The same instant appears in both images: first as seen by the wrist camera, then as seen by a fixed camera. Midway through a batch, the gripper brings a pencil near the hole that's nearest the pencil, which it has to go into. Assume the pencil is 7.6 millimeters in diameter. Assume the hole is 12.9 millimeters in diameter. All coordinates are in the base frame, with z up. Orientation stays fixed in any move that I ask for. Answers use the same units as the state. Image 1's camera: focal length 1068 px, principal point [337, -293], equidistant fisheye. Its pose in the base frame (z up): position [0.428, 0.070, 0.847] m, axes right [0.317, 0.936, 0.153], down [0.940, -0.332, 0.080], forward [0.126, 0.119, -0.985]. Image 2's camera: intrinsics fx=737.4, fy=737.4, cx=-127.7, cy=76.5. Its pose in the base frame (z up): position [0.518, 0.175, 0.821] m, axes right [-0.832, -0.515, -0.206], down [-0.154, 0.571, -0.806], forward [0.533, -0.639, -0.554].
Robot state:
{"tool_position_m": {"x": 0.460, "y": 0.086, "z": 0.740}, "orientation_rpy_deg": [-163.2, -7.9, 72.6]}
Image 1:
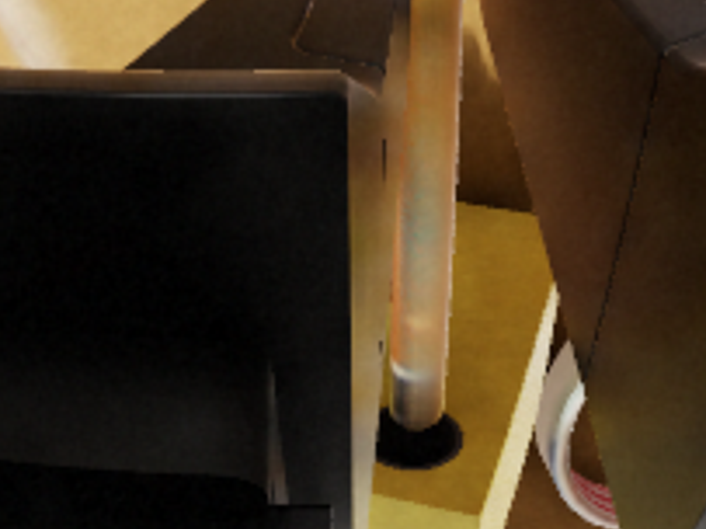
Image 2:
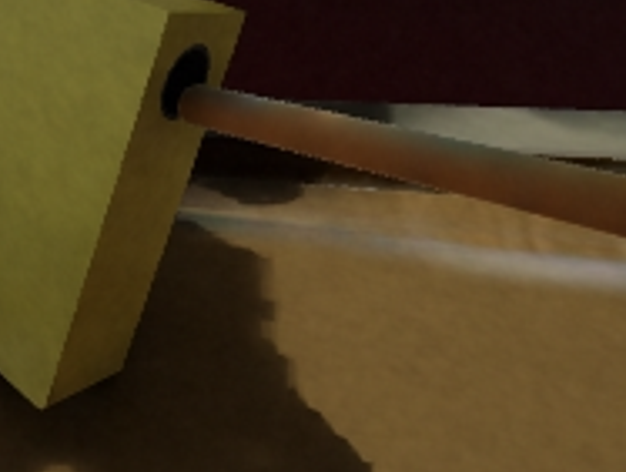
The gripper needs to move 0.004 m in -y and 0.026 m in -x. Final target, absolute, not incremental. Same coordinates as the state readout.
{"x": 0.434, "y": 0.082, "z": 0.740}
